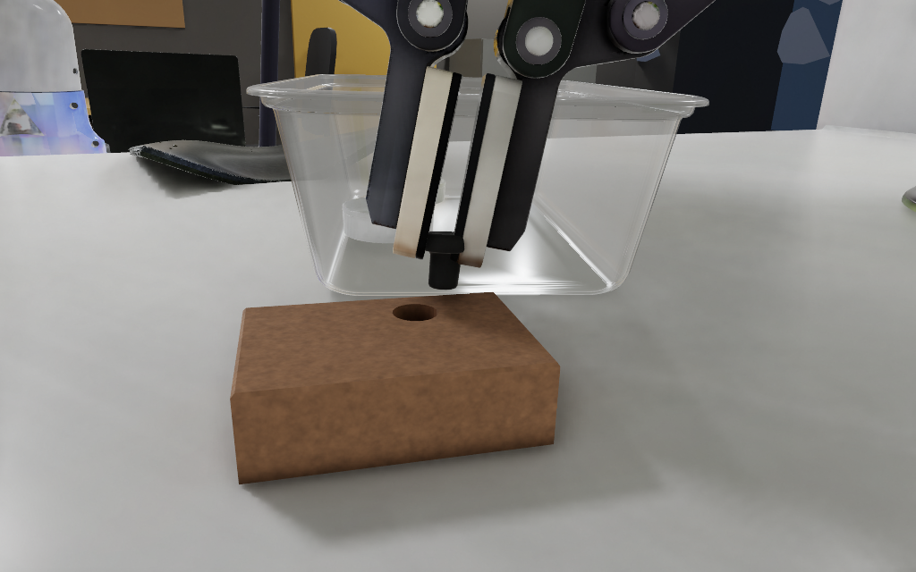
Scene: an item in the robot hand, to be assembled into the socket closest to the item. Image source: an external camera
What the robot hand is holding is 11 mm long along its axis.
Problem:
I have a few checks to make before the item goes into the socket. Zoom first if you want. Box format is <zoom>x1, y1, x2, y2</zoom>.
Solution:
<zoom>350, 200, 500, 350</zoom>
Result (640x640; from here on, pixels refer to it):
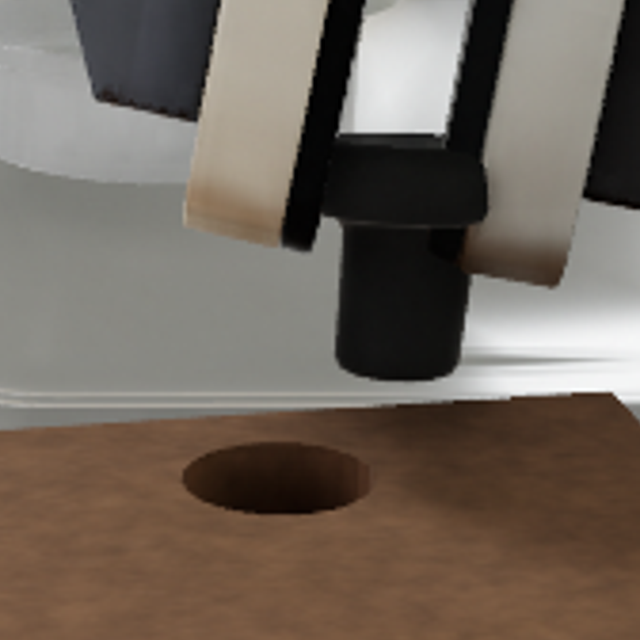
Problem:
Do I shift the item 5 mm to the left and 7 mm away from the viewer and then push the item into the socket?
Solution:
No. That move goes the wrong way. Swing the item's rear end 4.2° to the left and 8.4° toward the viewer, pivoting on its lower end. Shift the item 5 mm to the left and 7 mm toward the viewer. Then push it straight in.
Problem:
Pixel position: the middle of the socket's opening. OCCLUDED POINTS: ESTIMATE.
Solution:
(279, 477)
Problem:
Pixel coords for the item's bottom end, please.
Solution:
(395, 375)
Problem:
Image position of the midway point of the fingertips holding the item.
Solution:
(378, 226)
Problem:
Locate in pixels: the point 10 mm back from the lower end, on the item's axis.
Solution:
(414, 165)
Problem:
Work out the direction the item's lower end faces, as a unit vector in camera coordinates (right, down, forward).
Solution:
[-0.09, 0.98, 0.19]
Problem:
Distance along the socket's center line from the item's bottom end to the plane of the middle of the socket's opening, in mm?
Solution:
3 mm
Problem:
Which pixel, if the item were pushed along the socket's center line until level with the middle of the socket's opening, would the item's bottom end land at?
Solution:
(394, 426)
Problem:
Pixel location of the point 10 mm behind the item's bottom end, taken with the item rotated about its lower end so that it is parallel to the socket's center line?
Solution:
(399, 170)
